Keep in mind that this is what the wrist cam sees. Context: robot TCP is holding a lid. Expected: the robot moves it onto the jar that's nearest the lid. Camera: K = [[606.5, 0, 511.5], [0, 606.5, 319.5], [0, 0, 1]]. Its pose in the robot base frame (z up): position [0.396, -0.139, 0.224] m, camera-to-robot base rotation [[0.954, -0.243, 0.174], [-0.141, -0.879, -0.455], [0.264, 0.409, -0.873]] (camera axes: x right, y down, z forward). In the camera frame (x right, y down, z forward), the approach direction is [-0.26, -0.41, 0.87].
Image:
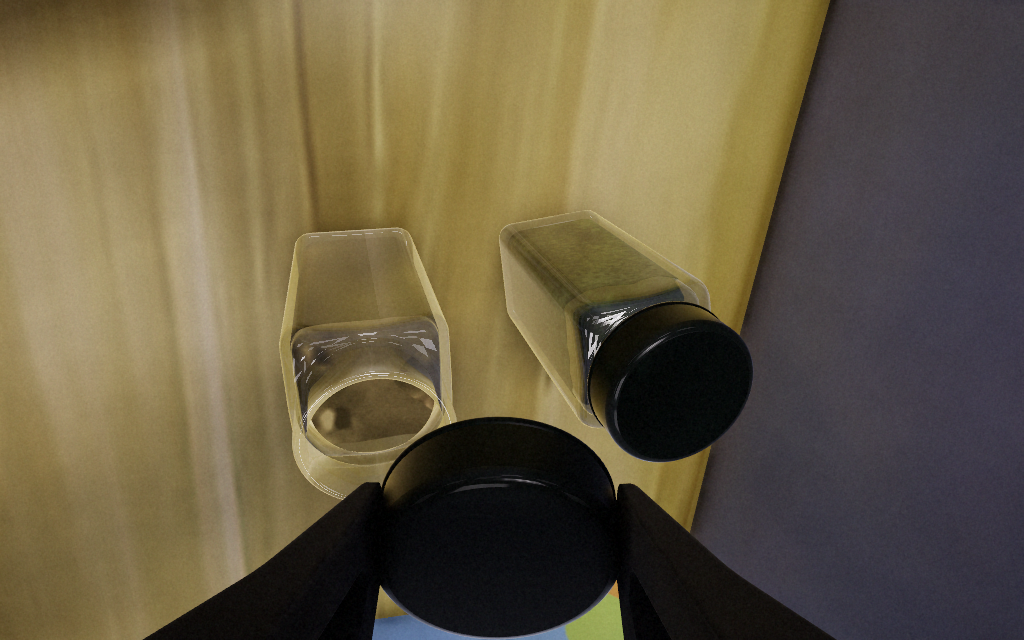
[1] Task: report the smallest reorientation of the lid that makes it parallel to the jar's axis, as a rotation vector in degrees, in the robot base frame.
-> [-3, 15, 0]
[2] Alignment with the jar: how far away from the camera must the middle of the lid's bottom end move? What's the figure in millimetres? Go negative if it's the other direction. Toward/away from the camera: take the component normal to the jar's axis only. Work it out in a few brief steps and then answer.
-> Leading end at [498, 506], jar at [377, 440]
Gap along the axis ≈ 34.1 mm
Pushed straight on, it lands at [462, 408]
Its miss has a component of 9.7 px closer to the camera
Scale that way ≈ 3.55 px/mm
Offset = 9.7 / 3.55 = 2.7 mm
=> 2.7
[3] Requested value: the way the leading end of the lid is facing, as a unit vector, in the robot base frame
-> [0.26, 0.06, -0.96]
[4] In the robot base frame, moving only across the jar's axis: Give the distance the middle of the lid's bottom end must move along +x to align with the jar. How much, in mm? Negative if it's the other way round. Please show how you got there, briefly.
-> Move right ≈ -20.7 mm, along [1.00, -0.02, 0.00]
Move farther from the camera ≈ 2.7 mm, along [-0.02, -1.00, 0.00]
x: -20.7 × 1.0 + 2.7 × -0.02 = -20.8 mm
=> -20.8
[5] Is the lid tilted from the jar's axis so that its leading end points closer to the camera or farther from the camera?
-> closer
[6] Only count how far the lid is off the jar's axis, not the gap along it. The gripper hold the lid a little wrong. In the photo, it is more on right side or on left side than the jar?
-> Right side
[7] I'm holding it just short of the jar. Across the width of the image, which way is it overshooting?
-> To the right.
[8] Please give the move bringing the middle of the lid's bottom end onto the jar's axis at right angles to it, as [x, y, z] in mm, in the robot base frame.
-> [-20.7, -2.4, 0.0]
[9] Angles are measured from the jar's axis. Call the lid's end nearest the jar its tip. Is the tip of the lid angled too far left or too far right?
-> Too far right
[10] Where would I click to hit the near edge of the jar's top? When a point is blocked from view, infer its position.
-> [358, 371]
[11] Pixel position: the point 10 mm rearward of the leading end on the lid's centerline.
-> [498, 551]
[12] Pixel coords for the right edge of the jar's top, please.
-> [457, 419]
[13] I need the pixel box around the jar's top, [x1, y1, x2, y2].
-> [292, 369, 458, 504]
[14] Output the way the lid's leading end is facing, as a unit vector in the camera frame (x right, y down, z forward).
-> [-0.02, -0.51, 0.86]
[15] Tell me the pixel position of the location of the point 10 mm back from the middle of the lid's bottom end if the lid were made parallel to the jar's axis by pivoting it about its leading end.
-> [512, 545]
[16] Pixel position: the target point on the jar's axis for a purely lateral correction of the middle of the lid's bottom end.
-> [391, 549]
